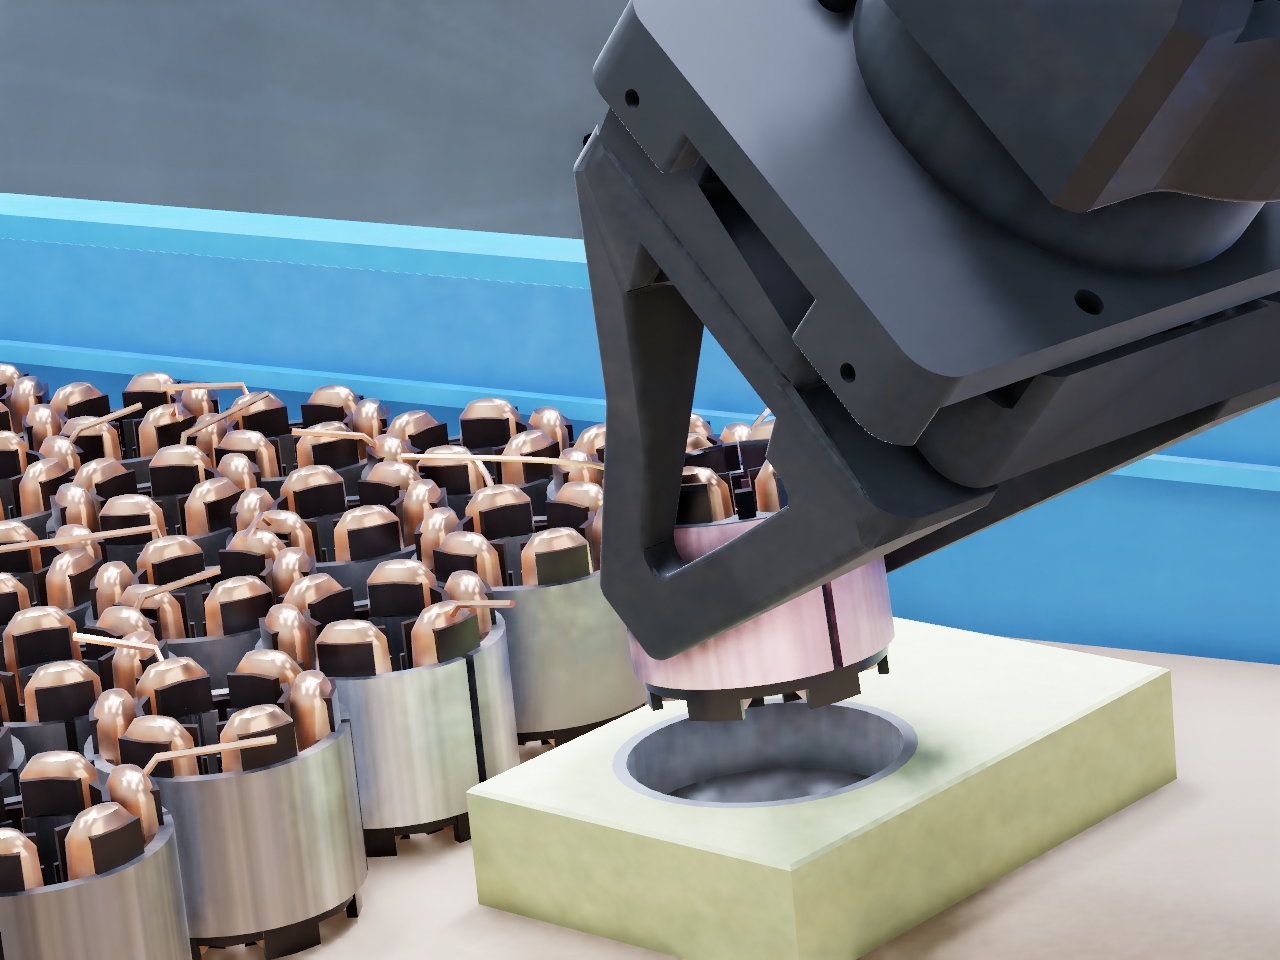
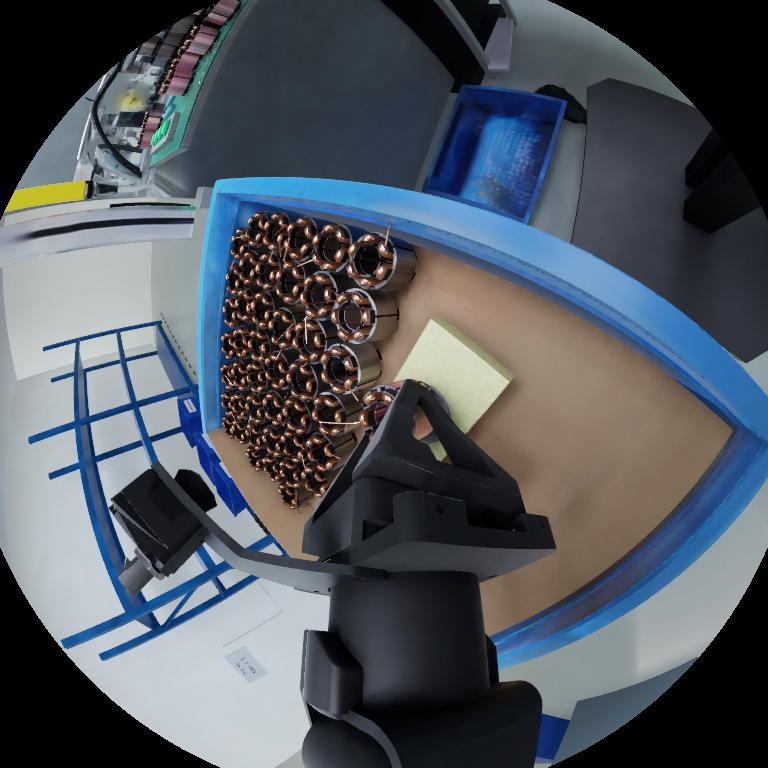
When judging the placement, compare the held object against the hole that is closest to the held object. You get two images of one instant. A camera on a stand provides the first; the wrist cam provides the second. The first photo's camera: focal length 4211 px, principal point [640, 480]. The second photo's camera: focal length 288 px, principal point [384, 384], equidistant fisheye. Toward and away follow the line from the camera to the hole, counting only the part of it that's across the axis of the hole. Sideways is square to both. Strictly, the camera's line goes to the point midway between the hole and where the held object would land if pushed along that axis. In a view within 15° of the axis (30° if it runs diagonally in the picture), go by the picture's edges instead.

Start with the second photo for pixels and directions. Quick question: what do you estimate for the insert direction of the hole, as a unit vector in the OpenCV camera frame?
[0.58, -0.24, 0.78]
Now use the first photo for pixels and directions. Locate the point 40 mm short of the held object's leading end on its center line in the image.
[727, 411]
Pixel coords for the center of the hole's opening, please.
[764, 751]
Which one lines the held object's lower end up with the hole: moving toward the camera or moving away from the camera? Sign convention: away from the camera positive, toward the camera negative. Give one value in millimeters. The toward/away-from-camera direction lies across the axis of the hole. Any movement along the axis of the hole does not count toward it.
-7.0
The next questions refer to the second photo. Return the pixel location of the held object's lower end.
[416, 407]
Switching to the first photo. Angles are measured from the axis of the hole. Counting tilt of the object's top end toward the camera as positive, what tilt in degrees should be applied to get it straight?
5°
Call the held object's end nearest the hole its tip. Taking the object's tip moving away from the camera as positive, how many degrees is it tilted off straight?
-5°
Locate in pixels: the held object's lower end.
[769, 685]
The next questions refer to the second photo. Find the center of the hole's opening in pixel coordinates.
[420, 413]
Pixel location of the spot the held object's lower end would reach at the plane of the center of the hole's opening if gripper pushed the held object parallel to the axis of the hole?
[421, 403]
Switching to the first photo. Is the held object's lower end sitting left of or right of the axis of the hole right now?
right
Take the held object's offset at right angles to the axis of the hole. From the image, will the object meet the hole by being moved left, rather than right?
Yes
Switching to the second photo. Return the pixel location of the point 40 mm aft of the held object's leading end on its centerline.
[373, 423]
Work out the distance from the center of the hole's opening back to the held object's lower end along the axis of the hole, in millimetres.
7.2 mm
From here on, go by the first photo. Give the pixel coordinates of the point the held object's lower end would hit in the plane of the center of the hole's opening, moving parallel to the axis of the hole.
[773, 733]
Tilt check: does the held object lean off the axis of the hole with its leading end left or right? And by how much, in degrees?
right, 4°
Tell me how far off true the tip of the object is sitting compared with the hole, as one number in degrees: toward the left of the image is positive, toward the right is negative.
-4°
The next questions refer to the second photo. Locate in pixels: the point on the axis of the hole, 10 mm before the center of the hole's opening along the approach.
[413, 419]
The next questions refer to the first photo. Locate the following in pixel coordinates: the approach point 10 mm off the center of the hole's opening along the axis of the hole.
[758, 684]
